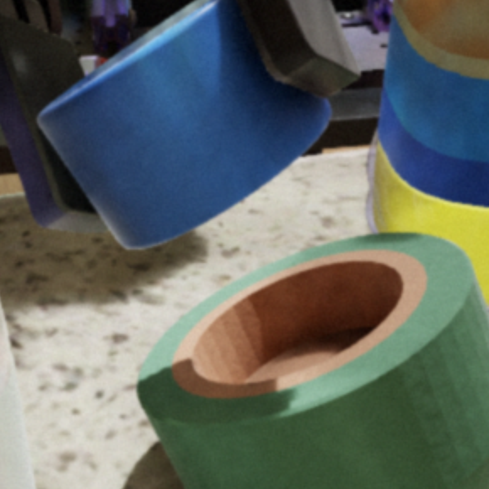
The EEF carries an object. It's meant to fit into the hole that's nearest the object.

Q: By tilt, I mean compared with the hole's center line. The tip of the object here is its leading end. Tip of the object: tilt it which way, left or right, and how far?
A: 8° to the left

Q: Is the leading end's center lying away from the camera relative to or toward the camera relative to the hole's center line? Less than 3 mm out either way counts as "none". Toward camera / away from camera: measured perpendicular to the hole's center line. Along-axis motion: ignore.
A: toward

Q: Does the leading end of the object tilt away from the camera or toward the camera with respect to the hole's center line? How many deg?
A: toward, 2°

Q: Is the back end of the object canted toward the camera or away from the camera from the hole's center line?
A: away
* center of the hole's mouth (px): [293, 318]
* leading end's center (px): [225, 180]
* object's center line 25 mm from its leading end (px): [144, 52]
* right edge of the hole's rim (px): [399, 272]
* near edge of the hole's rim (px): [314, 365]
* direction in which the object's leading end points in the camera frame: [0.55, 0.78, 0.29]
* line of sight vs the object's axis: 78°
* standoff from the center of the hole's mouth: 33 mm
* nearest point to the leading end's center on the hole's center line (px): [225, 163]
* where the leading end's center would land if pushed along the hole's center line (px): [297, 343]
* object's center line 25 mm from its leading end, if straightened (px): [163, 41]
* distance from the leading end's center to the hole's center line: 11 mm
